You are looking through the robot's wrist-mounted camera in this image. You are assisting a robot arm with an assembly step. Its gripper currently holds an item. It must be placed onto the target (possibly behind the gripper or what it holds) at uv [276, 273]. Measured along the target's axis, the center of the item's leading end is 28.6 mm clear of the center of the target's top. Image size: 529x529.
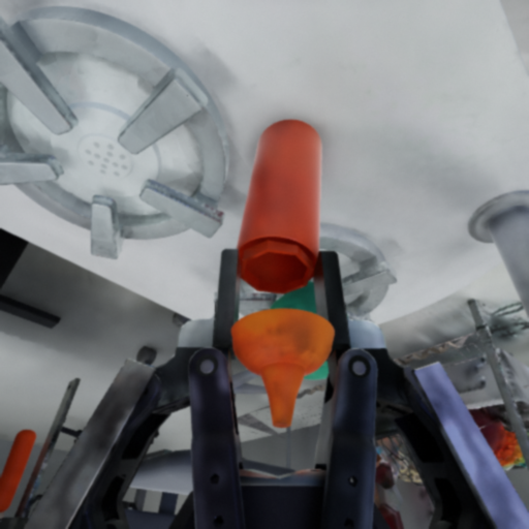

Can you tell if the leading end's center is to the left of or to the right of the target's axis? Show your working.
Leading end at (281, 334), target at (276, 273)
Gap along the axis ≈ 28.6 mm
Pushed straight on, it lands at (282, 268)
Its miss has a component of 6.4 px to the right
Scale that way ≈ 2.54 px/mm
Offset = 6.4 / 2.54 = 2.5 mm
Answer: Right
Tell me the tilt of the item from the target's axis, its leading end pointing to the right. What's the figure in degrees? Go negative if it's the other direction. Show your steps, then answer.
Leading end at (281, 334)
20 mm back along its center line: (284, 393)
If it were straight, that would be at (281, 394)
The difference has a component of 3.5 px to the right
At about 3.28 px/mm, that's 3.5 / 3.28 = 1.1 mm
Its back end leans asin(1.1 / 20) = 3° that way, so its leading end points to the left
Answer: -3
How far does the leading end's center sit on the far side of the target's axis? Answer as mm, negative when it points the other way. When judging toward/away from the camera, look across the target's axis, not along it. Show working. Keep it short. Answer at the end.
Leading end at (281, 334), target at (276, 273)
Gap along the axis ≈ 28.6 mm
Pushed straight on, it lands at (282, 268)
Its miss has a component of 4.8 px nearer to the camera
Scale that way ≈ 1.55 px/mm
Offset = 4.8 / 1.55 = 3.1 mm
Answer: -3.1
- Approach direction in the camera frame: [0.04, -0.78, 0.63]
